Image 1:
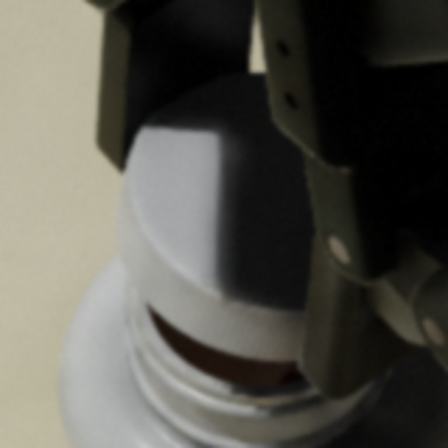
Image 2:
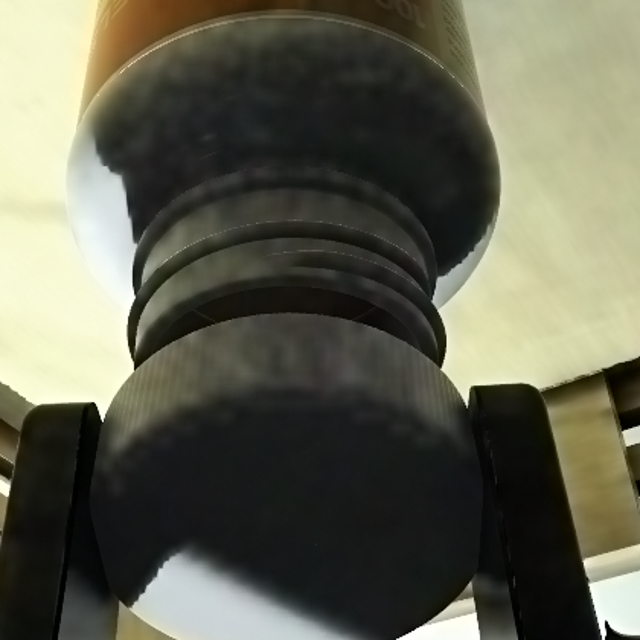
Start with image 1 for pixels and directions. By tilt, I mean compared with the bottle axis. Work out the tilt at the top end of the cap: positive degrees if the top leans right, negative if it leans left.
+11°

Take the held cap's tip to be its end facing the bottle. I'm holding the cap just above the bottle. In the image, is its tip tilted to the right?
No

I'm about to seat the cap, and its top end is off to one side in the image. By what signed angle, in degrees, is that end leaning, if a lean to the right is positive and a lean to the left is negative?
11°

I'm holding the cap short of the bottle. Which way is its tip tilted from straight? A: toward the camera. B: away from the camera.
A

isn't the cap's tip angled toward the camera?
yes

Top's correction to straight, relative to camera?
8° toward the camera.
